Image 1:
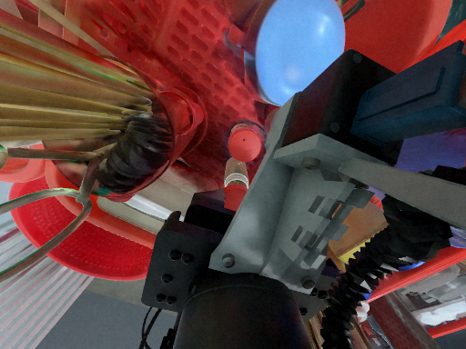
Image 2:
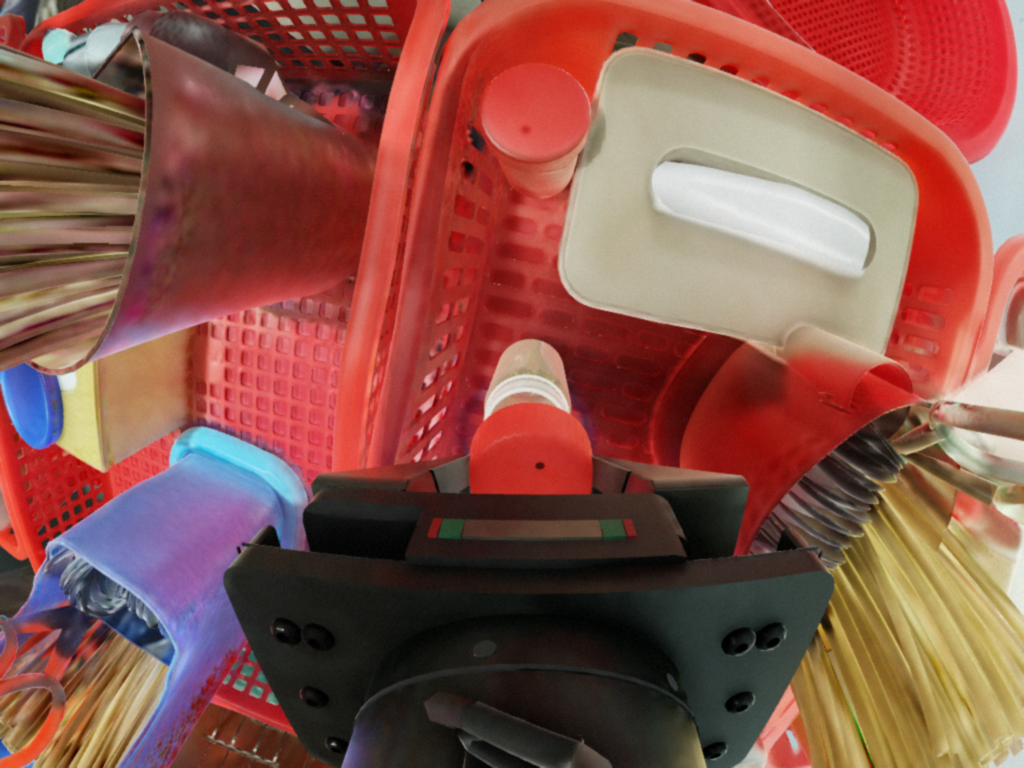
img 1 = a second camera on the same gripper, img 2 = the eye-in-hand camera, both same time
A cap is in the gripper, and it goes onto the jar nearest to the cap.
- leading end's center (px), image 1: [235, 200]
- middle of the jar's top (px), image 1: [236, 189]
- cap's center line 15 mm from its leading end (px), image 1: [236, 205]
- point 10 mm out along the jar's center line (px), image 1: [236, 193]
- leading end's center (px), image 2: [530, 454]
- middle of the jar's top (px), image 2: [525, 428]
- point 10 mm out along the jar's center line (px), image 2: [525, 437]
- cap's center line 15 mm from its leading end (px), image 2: [530, 481]
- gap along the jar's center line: 26.7 mm
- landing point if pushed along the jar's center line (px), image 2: [532, 427]
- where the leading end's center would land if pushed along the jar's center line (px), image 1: [234, 189]
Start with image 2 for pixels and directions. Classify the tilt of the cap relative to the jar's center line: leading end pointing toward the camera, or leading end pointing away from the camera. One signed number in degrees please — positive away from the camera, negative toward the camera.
-12
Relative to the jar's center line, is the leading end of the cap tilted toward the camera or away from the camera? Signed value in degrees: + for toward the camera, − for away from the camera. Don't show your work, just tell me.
12
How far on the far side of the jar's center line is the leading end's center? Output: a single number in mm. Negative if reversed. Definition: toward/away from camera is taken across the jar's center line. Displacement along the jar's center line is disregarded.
-0.5
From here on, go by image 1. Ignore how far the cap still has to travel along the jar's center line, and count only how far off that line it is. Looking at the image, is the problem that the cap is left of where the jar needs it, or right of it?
It's left of it.
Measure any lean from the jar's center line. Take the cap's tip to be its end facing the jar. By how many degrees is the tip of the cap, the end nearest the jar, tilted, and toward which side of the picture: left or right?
4° to the left
